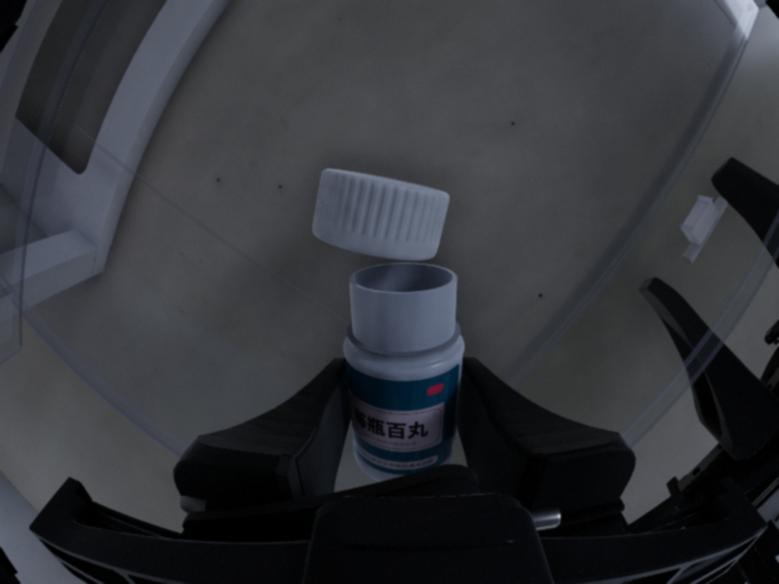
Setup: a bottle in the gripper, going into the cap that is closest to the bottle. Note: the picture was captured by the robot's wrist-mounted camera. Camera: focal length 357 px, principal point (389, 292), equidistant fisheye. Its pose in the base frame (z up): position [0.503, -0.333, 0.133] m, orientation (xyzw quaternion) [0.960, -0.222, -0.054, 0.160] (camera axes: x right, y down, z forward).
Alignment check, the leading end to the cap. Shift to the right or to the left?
Left
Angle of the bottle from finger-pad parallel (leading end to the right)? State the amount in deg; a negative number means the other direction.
-1
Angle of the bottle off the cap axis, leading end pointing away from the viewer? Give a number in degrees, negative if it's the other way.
0
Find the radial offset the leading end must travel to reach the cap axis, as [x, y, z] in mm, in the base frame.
[-7.9, 6.2, -1.7]
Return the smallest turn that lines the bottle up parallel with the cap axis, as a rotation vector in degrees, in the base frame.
[0, 0, -13]
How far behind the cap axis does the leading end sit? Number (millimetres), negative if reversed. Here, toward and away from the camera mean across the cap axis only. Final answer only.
-1.5
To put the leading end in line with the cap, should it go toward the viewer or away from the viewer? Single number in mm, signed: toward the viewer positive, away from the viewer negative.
-1.5
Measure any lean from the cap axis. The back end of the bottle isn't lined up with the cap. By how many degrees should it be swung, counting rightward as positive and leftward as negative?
-13°
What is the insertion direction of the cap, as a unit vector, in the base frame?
[0.62, 0.79, 0.00]
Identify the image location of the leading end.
(403, 275)
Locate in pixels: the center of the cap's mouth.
(374, 240)
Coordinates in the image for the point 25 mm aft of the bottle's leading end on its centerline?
(403, 352)
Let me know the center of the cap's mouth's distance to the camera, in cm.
10.2 cm
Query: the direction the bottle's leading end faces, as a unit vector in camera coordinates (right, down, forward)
[-0.02, -0.95, -0.33]
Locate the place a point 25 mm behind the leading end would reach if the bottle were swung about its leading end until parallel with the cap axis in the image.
(385, 350)
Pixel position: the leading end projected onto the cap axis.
(369, 267)
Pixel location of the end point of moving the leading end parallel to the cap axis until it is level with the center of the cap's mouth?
(409, 249)
